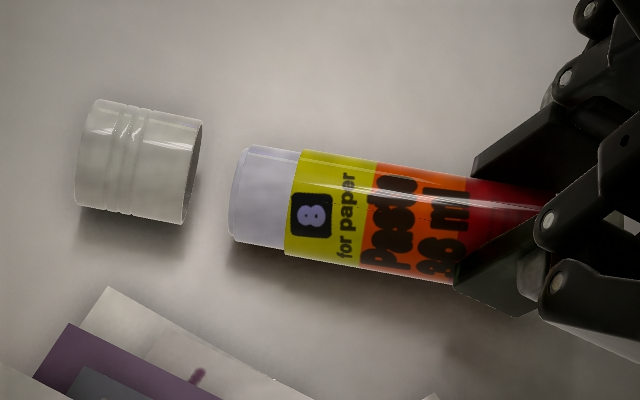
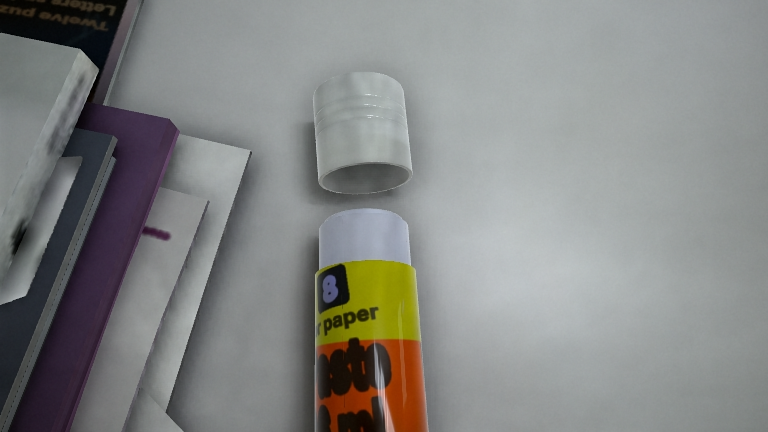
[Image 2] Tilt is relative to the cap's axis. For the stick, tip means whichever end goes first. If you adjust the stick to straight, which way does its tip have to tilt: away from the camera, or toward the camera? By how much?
Toward the camera, 7 degrees
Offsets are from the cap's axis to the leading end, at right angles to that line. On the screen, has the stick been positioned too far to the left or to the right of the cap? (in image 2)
It has been positioned too far to the left.
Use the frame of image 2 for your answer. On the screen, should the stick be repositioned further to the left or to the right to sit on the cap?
It should be repositioned further to the right.
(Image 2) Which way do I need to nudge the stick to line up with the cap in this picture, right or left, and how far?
Right, 2 mm
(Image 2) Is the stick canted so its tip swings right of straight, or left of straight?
Right
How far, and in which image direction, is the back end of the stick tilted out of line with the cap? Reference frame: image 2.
2° to the left
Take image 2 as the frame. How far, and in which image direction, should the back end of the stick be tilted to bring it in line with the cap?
2° to the right
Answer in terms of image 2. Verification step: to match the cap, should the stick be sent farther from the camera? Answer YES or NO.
NO
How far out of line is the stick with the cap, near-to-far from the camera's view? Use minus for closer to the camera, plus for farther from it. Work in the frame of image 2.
+2 mm
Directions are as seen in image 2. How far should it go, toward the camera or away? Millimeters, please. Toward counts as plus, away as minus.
+2 mm
